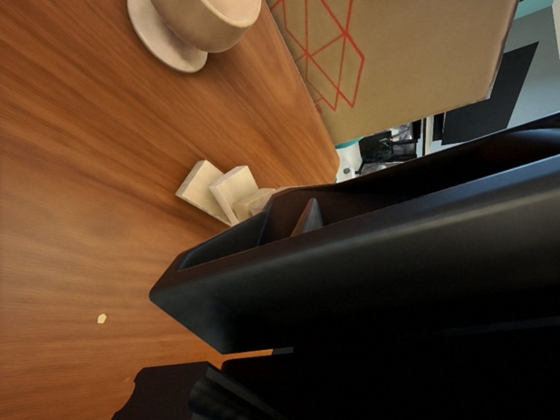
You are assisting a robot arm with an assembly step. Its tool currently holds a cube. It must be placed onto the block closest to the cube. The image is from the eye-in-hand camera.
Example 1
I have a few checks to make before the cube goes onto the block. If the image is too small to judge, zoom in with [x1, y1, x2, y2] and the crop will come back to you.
[220, 150, 320, 250]
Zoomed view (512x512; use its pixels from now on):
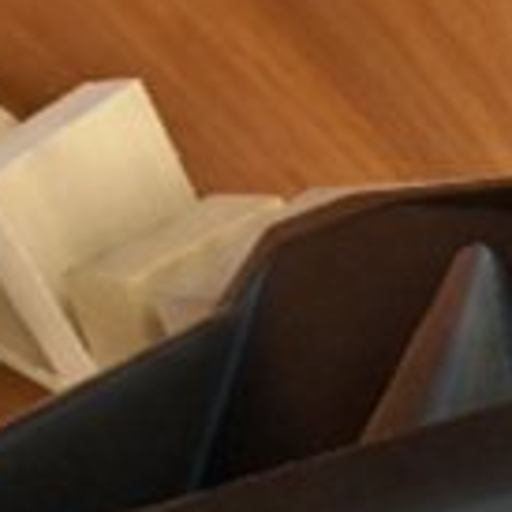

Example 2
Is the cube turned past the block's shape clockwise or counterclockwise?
counterclockwise

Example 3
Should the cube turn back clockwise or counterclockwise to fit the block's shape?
clockwise

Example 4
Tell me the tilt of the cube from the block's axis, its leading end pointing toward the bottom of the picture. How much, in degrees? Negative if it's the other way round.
+1

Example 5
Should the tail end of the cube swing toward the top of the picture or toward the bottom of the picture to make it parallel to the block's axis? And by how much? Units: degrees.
1° down

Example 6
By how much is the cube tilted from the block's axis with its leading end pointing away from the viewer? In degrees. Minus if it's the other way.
+7

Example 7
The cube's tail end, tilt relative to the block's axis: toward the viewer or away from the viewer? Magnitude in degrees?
7° toward

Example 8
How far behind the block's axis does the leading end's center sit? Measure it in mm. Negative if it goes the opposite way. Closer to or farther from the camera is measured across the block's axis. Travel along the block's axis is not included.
+0.3

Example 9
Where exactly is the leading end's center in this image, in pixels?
[277, 336]

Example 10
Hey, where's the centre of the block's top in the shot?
[239, 330]

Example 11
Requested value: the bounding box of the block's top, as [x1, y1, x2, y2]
[124, 193, 329, 476]

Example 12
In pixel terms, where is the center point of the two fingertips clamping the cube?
[368, 319]

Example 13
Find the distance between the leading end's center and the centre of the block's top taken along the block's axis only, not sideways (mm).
6.9

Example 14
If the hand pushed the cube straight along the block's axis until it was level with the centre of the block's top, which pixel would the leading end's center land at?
[241, 329]
